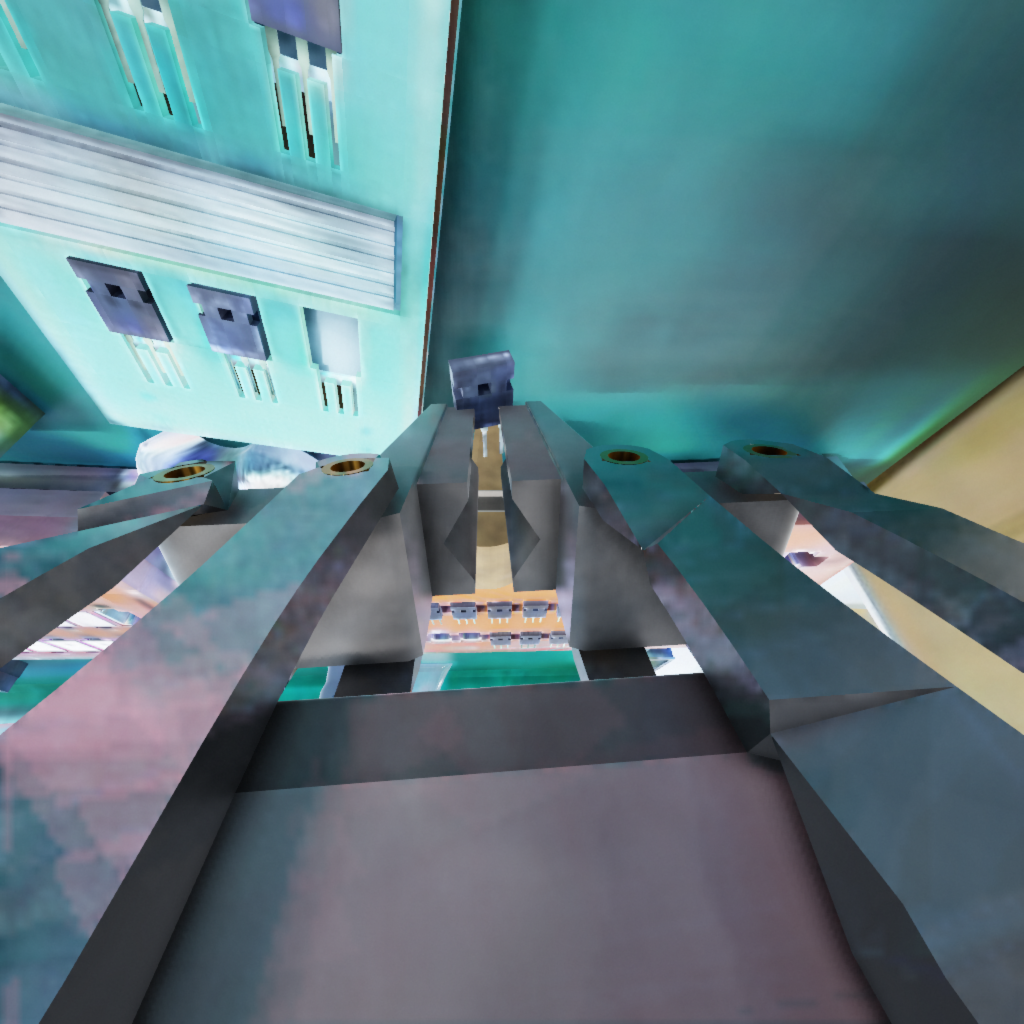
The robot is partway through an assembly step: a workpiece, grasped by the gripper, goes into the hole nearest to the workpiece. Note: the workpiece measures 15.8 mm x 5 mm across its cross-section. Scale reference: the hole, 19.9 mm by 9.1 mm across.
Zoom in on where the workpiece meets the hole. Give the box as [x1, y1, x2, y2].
[380, 280, 640, 540]
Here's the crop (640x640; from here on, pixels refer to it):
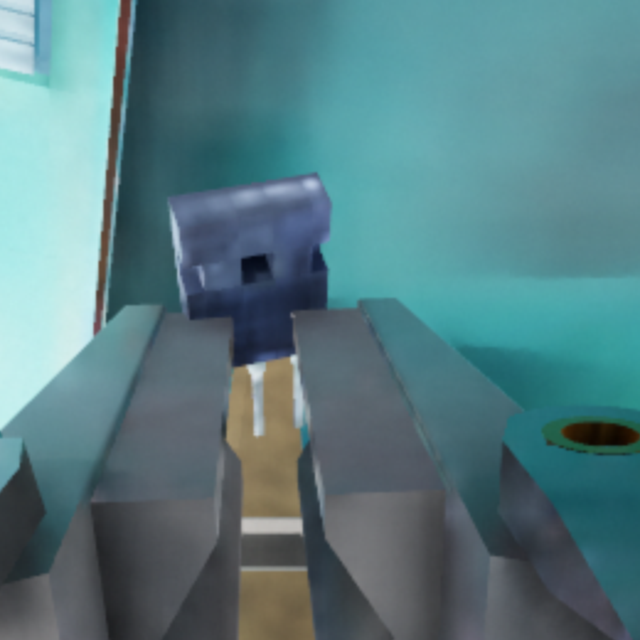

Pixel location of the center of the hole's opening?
(261, 543)

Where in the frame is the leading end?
(259, 434)

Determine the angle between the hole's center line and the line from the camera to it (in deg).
38

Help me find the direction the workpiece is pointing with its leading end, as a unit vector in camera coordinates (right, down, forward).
[-0.03, 0.53, 0.85]

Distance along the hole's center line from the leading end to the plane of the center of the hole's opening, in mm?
23 mm

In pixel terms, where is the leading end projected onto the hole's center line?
(257, 438)

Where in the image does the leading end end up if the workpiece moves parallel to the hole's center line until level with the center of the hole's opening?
(262, 539)

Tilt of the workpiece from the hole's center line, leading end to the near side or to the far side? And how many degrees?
4 degrees to the far side

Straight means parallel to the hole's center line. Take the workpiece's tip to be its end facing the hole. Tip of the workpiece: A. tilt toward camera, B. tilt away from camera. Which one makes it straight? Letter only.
A

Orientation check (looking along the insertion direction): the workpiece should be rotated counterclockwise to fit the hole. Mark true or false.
False

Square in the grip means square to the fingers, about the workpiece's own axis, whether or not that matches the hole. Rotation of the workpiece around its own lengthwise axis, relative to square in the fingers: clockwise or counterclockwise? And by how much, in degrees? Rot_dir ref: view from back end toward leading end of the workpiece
13 degrees counterclockwise

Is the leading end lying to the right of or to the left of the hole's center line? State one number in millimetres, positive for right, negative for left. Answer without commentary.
0

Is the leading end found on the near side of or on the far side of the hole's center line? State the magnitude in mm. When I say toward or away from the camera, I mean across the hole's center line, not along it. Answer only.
1 mm to the far side
